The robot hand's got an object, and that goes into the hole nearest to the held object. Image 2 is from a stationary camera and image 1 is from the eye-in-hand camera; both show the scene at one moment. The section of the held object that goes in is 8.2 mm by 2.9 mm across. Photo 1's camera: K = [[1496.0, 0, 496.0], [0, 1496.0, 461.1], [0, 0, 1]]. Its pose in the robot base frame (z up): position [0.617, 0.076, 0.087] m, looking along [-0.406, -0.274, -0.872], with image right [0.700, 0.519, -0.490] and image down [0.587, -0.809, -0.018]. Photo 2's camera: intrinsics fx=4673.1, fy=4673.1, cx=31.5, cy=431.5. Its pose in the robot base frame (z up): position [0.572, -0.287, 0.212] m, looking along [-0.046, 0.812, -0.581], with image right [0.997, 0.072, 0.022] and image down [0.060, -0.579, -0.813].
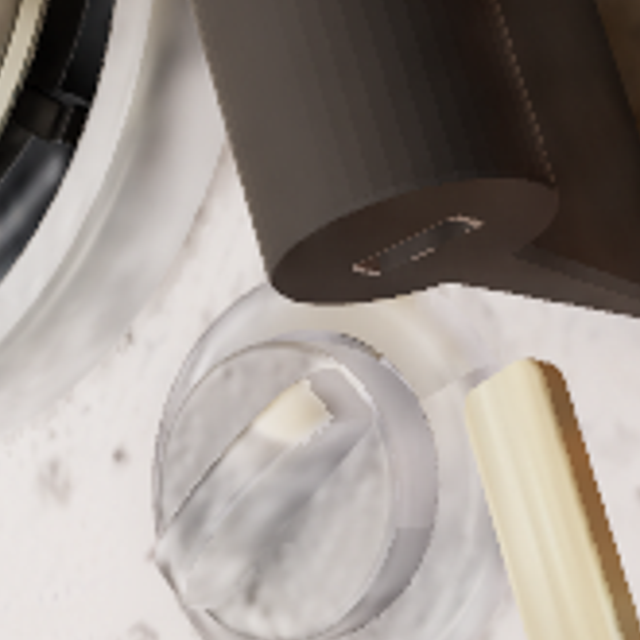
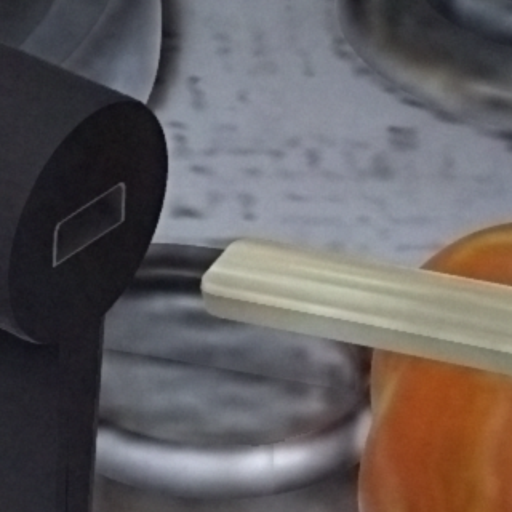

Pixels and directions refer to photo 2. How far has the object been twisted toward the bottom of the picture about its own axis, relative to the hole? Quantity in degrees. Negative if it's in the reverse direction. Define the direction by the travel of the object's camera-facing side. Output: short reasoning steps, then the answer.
Across its leading end, its midline runs from (217, 259) to (223, 286)
Matched to the hole, that would run from (218, 257) to (222, 287)
So it's rolled about 10° toward the bottom of the picture
Answer: 10
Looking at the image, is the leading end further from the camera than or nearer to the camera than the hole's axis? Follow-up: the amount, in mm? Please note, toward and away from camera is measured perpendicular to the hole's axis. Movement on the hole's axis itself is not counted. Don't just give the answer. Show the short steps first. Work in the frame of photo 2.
Photo 2: leading end at (220, 272), hole at (89, 223)
Photo 1: leading end at (506, 378), hole at (416, 246)
Let g be the gap along the axis, d the offset away from photo 2's camera, and s the offset downward in photo 2
s ≈ -0.7 mm
In photo 2 it looks 12.1 mm out along the axis: 0.86 g + 0.5 d = 12.1
In photo 1 it looks 3.6 mm across the axis (right is positive): 0.98 d - 0.19 s = 3.6
Solving: g = 12.0 mm, d = 3.5 mm
Answer: 3.5 mm further
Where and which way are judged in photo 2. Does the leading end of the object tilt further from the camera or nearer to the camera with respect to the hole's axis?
further
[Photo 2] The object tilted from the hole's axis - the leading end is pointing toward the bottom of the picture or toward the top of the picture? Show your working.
Leading end at (220, 272)
20 mm back along its center line: (420, 311)
If it were straight, that would be at (410, 357)
The difference has a component of 46.6 px toward the top of the picture
At about 11.9 px/mm, that's 46.6 / 11.9 = 3.9 mm
Its tail end leans asin(3.9 / 20) = 11° that way, so its leading end points toward the bottom of the picture
Answer: down
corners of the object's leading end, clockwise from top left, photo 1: (455, 400), (532, 349), (557, 356), (481, 406)
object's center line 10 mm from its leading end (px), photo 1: (541, 499)
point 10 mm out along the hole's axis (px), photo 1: (453, 368)
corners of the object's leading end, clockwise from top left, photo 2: (240, 232), (246, 259), (200, 312), (193, 286)
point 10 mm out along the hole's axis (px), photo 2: (181, 264)
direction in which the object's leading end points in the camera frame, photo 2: [-0.82, -0.18, 0.54]
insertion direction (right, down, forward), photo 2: [-0.78, -0.38, 0.50]
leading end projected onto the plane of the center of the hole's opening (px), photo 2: (111, 223)
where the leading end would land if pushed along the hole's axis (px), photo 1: (461, 232)
